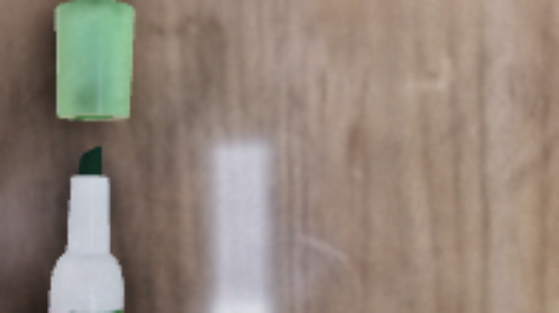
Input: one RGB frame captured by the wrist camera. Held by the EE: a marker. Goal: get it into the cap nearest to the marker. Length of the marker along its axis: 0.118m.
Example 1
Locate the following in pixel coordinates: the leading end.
(94, 145)
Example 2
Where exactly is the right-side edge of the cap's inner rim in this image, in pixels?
(115, 117)
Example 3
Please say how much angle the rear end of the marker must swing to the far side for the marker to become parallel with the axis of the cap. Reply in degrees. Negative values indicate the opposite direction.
1
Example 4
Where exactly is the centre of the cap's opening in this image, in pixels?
(93, 117)
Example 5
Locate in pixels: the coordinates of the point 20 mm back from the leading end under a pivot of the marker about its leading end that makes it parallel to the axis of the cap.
(93, 237)
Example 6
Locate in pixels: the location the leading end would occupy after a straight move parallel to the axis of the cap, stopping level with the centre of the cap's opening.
(95, 116)
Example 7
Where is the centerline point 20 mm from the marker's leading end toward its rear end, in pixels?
(92, 237)
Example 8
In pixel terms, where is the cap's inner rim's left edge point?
(71, 117)
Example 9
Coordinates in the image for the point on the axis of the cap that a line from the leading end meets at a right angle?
(92, 146)
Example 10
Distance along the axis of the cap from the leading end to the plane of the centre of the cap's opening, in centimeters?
0.6 cm
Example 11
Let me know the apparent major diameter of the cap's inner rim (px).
44
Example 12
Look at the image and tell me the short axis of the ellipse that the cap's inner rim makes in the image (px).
4
